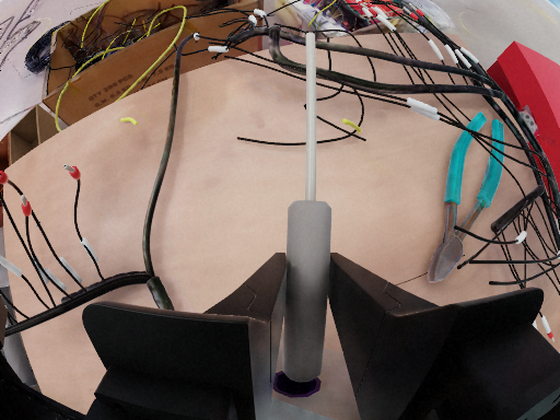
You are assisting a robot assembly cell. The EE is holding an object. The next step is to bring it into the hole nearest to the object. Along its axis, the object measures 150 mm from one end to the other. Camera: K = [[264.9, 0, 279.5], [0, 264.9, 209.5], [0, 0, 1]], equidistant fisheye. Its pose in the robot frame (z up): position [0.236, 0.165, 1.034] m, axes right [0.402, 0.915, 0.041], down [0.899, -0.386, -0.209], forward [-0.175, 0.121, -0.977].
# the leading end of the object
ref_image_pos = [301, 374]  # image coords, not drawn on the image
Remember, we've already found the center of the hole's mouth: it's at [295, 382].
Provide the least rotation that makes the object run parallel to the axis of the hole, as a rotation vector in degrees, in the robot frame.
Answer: [0, 1, -1]
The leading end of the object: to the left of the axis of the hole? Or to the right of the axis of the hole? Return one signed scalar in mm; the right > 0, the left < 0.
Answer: +2.1
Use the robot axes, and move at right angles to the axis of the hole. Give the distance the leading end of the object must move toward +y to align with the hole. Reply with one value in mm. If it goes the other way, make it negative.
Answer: -2.4
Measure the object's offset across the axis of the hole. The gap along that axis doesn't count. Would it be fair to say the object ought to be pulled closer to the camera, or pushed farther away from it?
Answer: pulled
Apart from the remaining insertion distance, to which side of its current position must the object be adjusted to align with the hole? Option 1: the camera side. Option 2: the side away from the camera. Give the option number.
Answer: 1
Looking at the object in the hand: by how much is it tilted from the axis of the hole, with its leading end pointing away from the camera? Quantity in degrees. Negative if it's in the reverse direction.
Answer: -0.9
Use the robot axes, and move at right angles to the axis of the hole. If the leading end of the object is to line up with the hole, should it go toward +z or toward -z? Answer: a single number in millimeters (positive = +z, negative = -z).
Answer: +1.8
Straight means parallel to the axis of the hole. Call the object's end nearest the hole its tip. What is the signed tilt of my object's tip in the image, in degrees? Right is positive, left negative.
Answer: 1.5°
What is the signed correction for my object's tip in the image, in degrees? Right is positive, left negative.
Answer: -1.5°
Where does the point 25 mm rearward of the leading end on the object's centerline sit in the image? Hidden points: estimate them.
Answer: [305, 323]
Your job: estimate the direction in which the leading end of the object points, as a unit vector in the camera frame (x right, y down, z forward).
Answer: [-0.03, 1.00, -0.02]
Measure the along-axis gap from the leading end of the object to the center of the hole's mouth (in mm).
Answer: 3.2 mm
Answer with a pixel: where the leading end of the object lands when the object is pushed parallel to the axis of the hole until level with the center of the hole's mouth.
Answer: [301, 379]
